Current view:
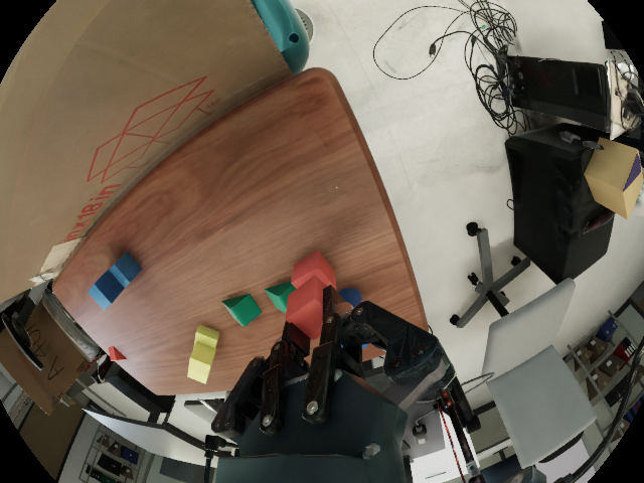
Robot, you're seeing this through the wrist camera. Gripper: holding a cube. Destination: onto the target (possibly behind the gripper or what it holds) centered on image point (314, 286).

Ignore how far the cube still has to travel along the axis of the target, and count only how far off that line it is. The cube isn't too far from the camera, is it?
No, it isn't.
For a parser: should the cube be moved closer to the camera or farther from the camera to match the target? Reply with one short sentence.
It should be moved farther from the camera.
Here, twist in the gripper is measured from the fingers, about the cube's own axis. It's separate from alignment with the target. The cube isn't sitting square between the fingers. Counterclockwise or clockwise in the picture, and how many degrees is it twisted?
Counterclockwise, 5.5°
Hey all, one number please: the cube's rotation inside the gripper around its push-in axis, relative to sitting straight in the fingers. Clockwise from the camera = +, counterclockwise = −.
-5.5°
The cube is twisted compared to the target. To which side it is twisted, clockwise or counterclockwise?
Counterclockwise
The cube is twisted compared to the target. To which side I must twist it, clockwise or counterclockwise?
Clockwise
